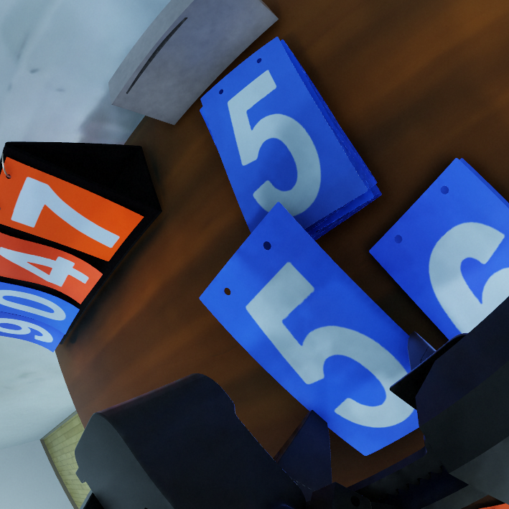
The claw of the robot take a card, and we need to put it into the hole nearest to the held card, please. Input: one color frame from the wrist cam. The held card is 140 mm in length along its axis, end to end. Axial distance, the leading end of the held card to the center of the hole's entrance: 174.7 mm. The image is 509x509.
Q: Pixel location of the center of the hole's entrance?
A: [153, 56]
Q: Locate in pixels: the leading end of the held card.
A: [231, 254]
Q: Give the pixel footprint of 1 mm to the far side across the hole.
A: 1.0
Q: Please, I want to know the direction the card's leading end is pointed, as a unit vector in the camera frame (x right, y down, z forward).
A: [-0.71, -0.70, 0.09]
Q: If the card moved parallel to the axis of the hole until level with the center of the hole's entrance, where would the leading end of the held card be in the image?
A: [158, 63]
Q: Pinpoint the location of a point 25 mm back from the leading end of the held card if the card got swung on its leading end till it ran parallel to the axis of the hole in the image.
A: [251, 295]
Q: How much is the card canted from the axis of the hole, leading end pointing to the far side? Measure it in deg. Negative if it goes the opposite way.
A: -4
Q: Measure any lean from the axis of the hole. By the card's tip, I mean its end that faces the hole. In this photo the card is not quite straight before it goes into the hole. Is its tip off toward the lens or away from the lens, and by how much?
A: Toward the lens, 4°
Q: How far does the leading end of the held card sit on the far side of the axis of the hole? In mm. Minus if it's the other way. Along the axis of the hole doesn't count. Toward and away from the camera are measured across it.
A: +9.2
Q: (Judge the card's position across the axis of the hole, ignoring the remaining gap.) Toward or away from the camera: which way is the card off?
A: Away from the camera
